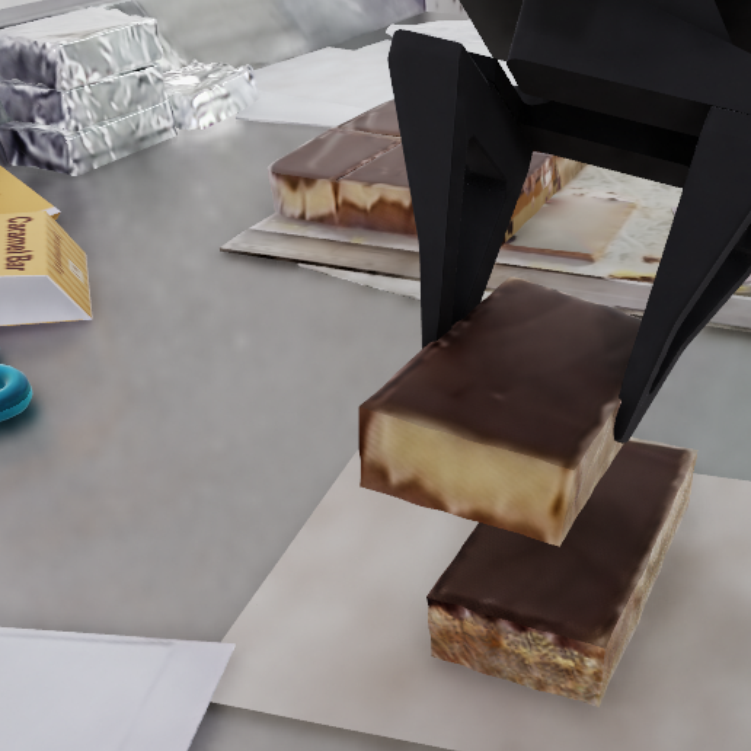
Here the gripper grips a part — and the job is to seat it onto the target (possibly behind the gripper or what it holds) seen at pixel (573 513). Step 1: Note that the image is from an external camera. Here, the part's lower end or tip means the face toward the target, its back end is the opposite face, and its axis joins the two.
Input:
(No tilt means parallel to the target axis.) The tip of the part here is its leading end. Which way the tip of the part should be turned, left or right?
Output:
It should be turned to the right.
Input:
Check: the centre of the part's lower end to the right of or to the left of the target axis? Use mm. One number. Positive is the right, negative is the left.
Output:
-16.7
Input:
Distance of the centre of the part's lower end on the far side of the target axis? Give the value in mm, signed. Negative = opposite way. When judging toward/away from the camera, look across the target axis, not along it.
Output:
1.3
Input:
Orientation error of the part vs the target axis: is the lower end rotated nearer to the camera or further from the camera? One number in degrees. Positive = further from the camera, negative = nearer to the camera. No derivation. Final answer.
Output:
1
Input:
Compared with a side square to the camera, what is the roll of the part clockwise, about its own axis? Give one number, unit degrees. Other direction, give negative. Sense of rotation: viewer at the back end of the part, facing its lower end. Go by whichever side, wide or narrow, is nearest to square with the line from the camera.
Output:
18
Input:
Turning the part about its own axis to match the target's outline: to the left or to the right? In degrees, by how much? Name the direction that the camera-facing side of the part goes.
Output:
0 degrees
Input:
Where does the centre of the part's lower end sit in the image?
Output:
(522, 434)
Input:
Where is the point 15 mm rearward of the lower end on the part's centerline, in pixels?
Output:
(529, 387)
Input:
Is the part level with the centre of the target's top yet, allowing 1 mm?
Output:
No
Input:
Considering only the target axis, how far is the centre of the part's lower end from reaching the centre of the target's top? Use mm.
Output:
26.7 mm
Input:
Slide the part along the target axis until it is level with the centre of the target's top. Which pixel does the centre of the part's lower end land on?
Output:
(521, 509)
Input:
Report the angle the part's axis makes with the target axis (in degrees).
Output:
6 degrees
